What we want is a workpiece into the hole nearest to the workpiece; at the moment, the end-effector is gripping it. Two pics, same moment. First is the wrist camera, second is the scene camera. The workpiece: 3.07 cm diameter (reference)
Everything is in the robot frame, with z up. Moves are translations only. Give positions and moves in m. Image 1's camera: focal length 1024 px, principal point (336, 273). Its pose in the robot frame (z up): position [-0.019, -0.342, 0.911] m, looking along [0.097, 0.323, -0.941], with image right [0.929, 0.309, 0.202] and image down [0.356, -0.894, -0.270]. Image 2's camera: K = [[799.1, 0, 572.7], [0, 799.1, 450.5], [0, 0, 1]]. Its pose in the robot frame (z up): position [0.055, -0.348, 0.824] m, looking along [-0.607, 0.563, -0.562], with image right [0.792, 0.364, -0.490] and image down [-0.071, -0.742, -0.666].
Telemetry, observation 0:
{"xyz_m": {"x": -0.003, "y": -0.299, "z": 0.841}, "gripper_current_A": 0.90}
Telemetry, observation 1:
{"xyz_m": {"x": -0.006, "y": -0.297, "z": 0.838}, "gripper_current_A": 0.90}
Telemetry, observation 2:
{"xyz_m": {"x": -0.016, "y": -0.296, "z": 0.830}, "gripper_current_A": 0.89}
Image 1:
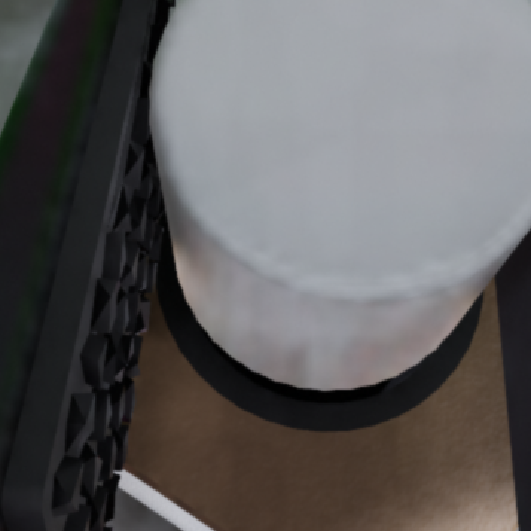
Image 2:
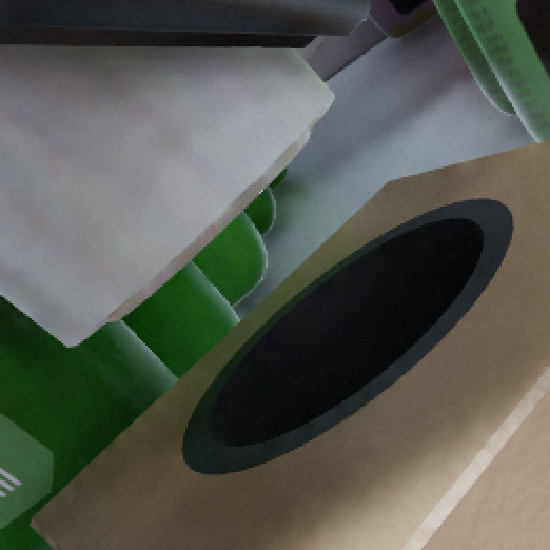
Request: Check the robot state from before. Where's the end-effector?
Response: {"x": -0.016, "y": -0.296, "z": 0.830}
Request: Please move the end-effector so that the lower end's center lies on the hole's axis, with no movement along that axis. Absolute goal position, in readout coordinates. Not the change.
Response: {"x": -0.014, "y": -0.293, "z": 0.830}
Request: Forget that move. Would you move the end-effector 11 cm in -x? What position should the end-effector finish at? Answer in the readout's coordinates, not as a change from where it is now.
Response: {"x": -0.126, "y": -0.296, "z": 0.830}
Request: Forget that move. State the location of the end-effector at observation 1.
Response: {"x": -0.006, "y": -0.297, "z": 0.838}
